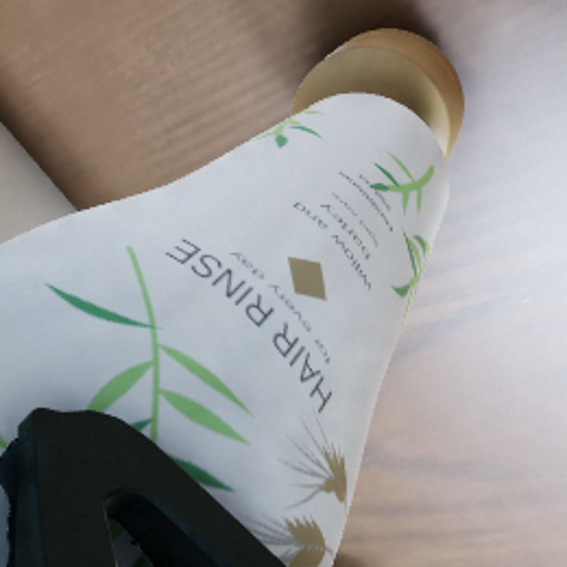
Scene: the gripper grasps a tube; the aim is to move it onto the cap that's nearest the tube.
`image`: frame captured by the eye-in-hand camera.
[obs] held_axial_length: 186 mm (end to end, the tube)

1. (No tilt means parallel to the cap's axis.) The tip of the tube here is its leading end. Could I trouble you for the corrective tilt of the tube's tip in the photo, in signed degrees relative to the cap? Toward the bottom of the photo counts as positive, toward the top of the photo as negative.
-6°
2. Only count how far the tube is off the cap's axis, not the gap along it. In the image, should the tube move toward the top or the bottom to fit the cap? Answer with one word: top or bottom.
top
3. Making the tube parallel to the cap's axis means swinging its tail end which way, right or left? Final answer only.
Left
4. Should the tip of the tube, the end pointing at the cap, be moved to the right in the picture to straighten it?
Yes
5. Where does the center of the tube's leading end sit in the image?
(359, 183)
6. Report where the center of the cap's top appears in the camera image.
(366, 132)
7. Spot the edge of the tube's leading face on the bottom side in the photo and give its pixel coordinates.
(349, 266)
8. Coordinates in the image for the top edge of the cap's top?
(374, 47)
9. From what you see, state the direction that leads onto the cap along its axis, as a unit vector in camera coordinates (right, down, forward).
[0.39, -0.53, 0.75]
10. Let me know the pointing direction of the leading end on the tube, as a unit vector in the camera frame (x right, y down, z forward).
[0.35, -0.45, 0.82]
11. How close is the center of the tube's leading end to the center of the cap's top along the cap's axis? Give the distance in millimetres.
21.7 mm
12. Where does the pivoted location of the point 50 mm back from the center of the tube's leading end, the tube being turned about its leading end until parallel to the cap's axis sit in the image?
(296, 266)
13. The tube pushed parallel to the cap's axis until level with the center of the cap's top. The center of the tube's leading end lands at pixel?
(380, 155)
